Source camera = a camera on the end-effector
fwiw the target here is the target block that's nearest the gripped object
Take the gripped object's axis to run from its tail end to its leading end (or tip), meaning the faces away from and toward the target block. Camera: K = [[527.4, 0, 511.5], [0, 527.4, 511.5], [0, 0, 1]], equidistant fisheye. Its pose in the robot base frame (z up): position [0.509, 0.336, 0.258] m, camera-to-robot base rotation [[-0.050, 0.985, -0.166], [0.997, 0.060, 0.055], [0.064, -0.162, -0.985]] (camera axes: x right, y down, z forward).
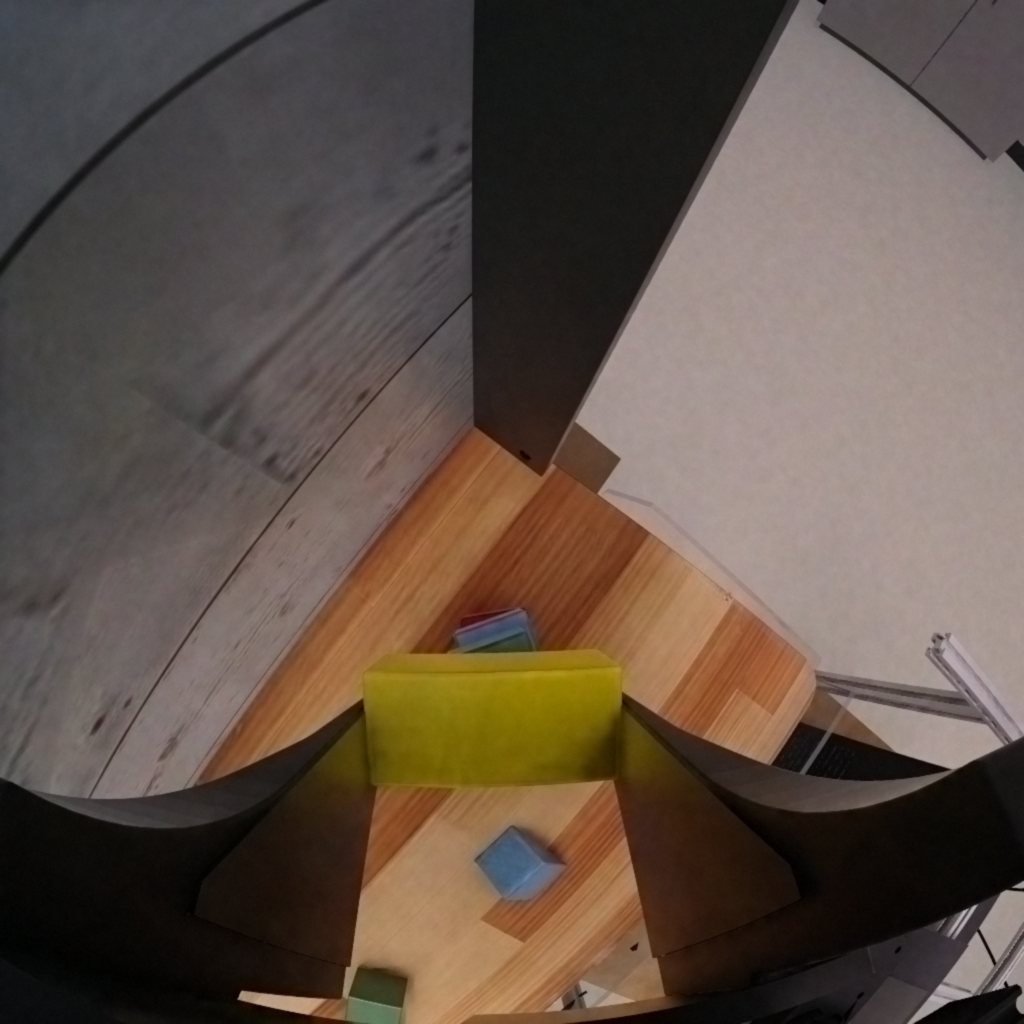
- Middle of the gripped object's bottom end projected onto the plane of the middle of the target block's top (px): [491, 689]
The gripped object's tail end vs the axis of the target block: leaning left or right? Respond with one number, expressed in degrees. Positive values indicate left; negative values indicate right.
1
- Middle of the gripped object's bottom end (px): [493, 702]
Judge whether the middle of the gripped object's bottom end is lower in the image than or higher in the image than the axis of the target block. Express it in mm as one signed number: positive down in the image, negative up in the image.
0.5
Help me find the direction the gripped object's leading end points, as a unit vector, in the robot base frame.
[-0.05, 0.02, -1.00]
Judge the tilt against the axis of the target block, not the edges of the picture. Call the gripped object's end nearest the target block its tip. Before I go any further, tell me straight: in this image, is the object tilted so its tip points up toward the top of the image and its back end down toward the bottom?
Yes
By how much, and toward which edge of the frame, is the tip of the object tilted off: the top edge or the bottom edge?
3° toward the top edge
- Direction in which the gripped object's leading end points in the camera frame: [-0.04, 0.11, 0.99]
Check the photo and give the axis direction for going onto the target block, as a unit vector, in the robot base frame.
[0.00, 0.00, -1.00]
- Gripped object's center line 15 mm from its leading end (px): [493, 716]
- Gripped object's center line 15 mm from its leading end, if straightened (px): [494, 713]
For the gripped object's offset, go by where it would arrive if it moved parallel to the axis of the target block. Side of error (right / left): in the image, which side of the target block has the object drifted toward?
Left
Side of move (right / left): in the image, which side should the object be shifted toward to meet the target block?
Right
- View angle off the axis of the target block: 10 deg
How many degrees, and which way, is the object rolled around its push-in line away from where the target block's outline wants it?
19° clockwise.
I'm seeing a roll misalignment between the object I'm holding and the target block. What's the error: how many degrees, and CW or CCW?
19° CW
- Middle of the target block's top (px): [499, 687]
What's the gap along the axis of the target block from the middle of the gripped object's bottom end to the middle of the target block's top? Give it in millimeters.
Unclear from nearly end-on: about 16 to 34 mm. A side view would settle it.
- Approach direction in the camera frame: [-0.06, 0.16, 0.98]
